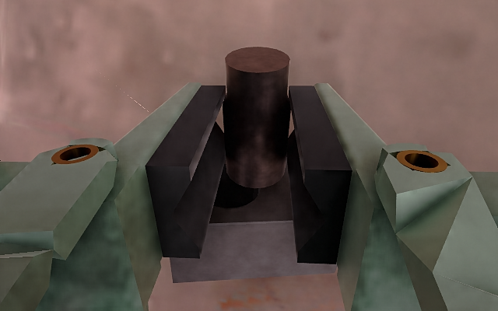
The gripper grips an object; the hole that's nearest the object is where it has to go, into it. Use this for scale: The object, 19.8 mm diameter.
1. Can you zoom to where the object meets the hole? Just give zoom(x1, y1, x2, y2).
zoom(140, 0, 410, 270)
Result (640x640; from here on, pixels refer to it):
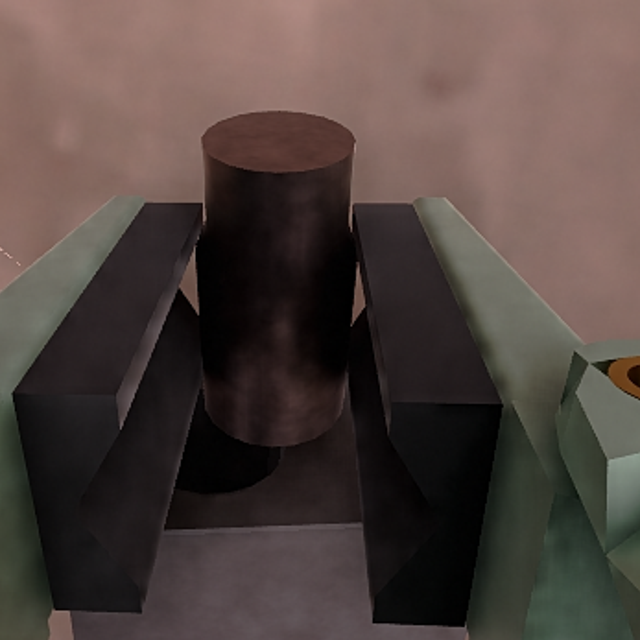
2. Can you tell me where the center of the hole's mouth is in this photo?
(209,437)
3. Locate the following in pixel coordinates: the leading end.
(273,396)
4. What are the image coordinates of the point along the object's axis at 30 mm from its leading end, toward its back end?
(277,205)
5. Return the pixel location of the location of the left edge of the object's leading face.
(204,395)
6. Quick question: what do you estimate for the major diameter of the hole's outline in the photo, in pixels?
155 px
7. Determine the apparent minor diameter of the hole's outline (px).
104 px
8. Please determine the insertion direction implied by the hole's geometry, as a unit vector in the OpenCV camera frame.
[-0.07, 0.80, 0.59]
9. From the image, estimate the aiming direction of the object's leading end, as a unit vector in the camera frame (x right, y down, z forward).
[0.00, 0.77, 0.64]
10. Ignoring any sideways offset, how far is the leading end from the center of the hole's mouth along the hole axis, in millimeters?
9.0 mm
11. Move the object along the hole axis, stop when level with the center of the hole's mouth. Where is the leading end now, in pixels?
(268,443)
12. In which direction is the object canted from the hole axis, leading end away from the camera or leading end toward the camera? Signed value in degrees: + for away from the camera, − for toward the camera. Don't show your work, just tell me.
3
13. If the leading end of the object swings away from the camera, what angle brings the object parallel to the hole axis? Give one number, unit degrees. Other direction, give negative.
-3
